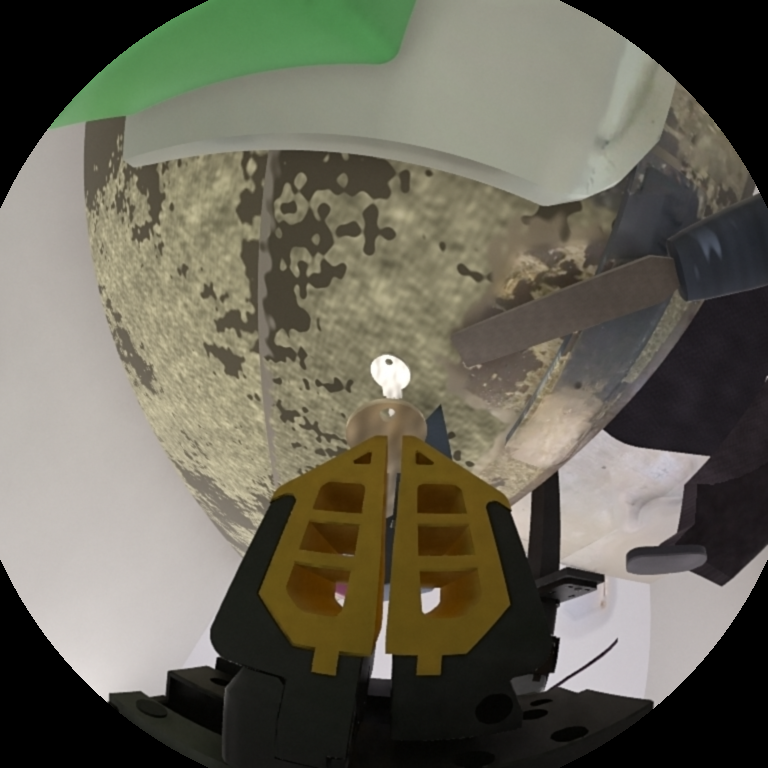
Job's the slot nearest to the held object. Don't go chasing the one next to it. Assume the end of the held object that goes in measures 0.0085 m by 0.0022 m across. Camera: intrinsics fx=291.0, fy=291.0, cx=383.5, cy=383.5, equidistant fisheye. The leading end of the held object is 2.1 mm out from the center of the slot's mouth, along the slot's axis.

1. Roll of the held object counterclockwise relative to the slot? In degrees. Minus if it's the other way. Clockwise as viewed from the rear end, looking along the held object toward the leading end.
22

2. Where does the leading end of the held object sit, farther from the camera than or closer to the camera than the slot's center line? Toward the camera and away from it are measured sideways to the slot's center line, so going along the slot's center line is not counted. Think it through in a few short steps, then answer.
Leading end at [383, 516], slot at [402, 526]
Gap along the axis ≈ 2.1 mm
Pushed straight in, it lands at [383, 518]
Its miss has a component of 5.3 px farther from the camera
Scale that way ≈ 2.04 px/mm
Offset = 5.3 / 2.04 = 2.6 mm
Answer: farther

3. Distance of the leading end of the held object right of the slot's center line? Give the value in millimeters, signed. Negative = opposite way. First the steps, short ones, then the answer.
Leading end at [383, 516], slot at [402, 526]
Gap along the axis ≈ 2.1 mm
Pushed straight in, it lands at [383, 518]
Its miss has a component of 20.7 px left
Scale that way ≈ 2.34 px/mm
Offset = 20.7 / 2.34 = 8.8 mm
Answer: -8.8

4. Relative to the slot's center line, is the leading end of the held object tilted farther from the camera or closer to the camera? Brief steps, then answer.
Leading end at [383, 516]
50 mm back along its center line: [386, 430]
If it were straight, that would be at [388, 441]
The difference has a component of 11.0 px farther from the camera
At about 2.48 px/mm, that's 11.0 / 2.48 = 4.4 mm
Its rear end leans asin(4.4 / 50) = 5° that way, so its leading end points closer to the camera
Answer: closer

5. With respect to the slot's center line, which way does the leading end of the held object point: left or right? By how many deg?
right, 1°
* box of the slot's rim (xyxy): [389, 519, 415, 534]
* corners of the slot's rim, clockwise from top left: [392, 519], [415, 526], [413, 534], [389, 527]
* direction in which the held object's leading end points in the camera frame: [-0.02, 0.84, 0.54]
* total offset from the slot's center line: 9.2 mm
